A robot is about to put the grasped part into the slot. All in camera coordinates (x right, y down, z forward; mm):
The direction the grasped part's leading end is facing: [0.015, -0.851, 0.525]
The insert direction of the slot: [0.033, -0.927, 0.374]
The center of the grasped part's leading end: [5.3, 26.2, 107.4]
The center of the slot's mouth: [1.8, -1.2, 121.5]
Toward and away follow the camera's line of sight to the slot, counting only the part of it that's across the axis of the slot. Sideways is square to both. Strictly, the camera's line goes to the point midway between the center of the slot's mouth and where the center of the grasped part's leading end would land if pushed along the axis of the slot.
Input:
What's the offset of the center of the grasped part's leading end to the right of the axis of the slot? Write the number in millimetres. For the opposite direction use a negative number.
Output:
5

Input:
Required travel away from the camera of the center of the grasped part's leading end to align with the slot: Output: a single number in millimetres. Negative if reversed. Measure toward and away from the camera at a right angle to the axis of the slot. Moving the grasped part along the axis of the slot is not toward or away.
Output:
3

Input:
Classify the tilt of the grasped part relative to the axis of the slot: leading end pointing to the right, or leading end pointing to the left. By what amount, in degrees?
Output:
1° left

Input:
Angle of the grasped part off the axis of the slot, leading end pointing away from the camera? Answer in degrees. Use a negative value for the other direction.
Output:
10
